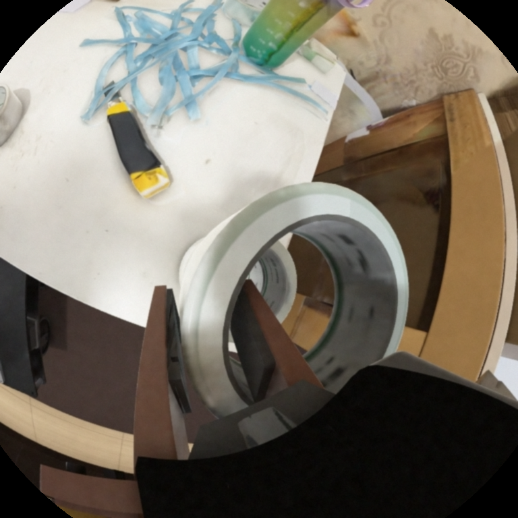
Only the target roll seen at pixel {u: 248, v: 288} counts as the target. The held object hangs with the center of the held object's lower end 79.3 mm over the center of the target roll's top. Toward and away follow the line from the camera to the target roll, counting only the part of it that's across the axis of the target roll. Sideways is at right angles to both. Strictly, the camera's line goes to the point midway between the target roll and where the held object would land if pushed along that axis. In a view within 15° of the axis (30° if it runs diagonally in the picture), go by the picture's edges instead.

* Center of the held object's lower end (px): [279, 303]
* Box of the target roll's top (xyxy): [187, 228, 297, 343]
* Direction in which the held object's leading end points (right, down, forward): [-0.36, -0.03, 0.93]
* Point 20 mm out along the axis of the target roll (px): [257, 293]
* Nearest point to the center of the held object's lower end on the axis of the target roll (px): [300, 313]
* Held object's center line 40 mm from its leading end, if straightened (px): [330, 326]
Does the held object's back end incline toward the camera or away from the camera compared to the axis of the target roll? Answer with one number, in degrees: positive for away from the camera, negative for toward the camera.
-5
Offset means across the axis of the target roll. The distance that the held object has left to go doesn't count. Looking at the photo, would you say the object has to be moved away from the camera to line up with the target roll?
Yes
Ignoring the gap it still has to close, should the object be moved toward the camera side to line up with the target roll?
No
